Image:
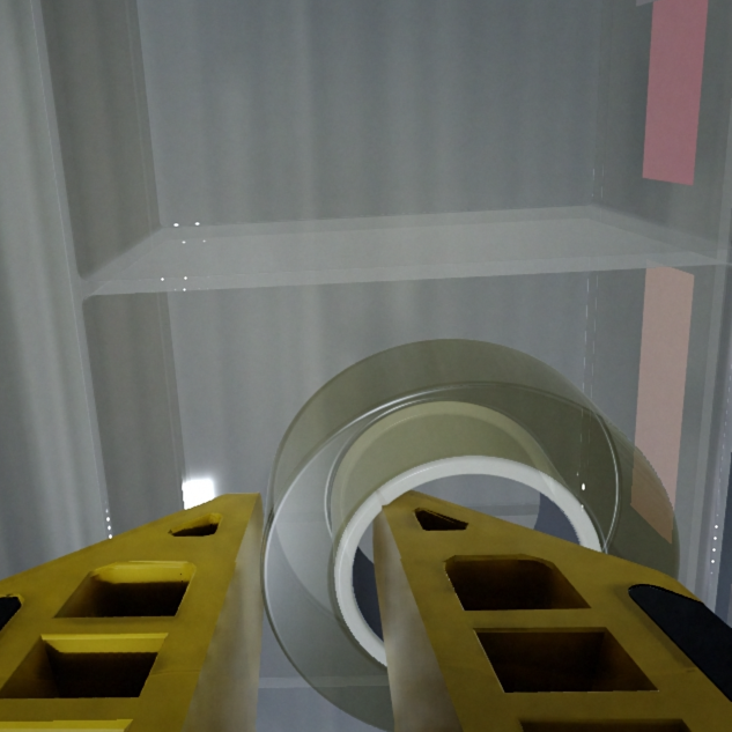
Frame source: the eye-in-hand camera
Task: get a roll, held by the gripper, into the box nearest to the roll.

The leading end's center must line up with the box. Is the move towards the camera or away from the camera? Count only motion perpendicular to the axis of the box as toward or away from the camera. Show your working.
Leading end at (441, 503), box at (407, 493)
Gap along the axis ≈ 0.5 mm
Pushed straight in, it lands at (441, 501)
Its miss has a component of 16.3 px away from the camera
Scale that way ≈ 5.84 px/mm
Offset = 16.3 / 5.84 = 2.8 mm
So: towards
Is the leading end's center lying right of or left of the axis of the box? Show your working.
Leading end at (441, 503), box at (407, 493)
Gap along the axis ≈ 0.5 mm
Pushed straight in, it lands at (441, 501)
Its miss has a component of 30.1 px right
Scale that way ≈ 6.54 px/mm
Offset = 30.1 / 6.54 = 4.6 mm
So: right
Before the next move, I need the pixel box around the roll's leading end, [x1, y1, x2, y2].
[267, 336, 619, 649]
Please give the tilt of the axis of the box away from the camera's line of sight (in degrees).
31
